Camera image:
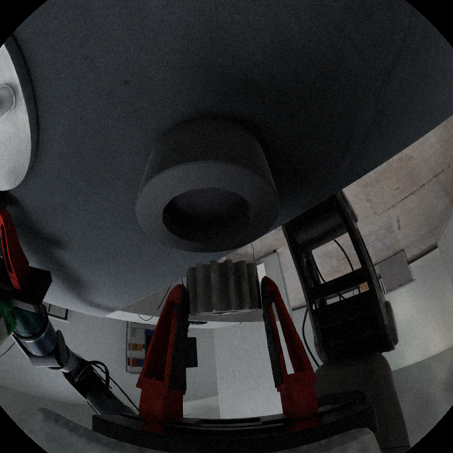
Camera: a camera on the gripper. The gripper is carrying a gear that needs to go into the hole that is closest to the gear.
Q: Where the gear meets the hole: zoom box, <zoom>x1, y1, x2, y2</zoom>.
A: <zoom>100, 160, 310, 370</zoom>
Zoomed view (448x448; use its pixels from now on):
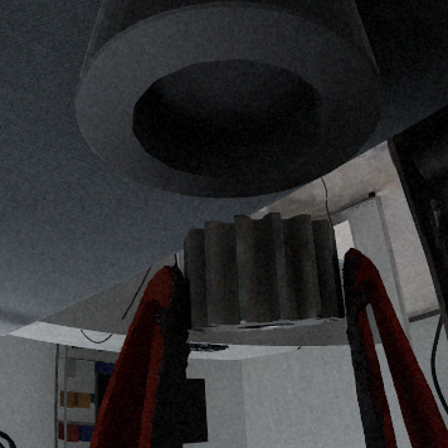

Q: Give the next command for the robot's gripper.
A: Tilt the gear's back end 6° toward the camera, pivoting on its leading end. Shift the gear 5.7 mm left and 36.3 mm toward the camera. Then push it straight in.
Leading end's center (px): (259, 236)
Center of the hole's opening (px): (230, 129)
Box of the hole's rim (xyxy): [132, 59, 328, 177]
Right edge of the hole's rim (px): (327, 124)
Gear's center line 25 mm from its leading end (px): (265, 324)
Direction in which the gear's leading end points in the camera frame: [-0.08, -0.88, 0.47]
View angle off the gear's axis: 75°
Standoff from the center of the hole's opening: 11.3 mm
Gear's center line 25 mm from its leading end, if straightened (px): (265, 323)
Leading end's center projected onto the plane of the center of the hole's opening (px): (256, 200)
